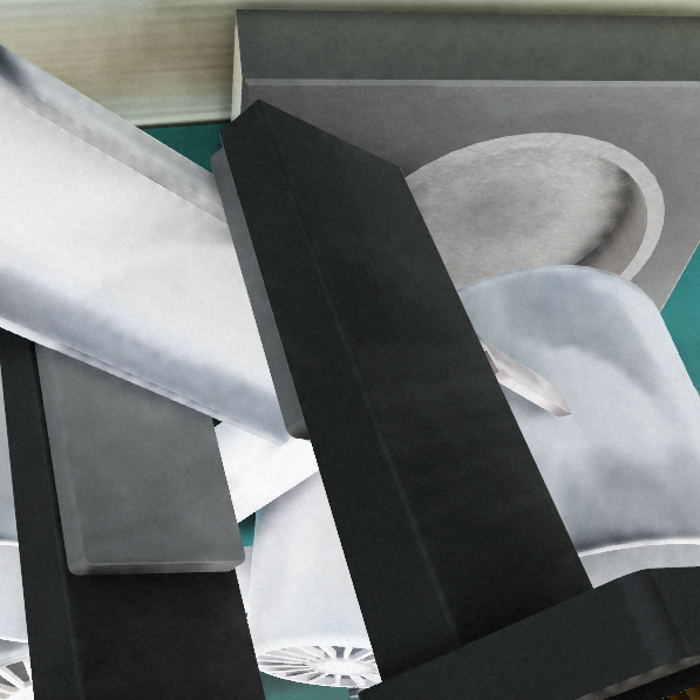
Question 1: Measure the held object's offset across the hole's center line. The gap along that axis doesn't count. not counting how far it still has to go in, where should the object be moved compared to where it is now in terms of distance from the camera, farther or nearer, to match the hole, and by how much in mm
nearer, 3.6 mm
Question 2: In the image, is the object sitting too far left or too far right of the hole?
Left
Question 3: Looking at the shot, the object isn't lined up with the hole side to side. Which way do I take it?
Right
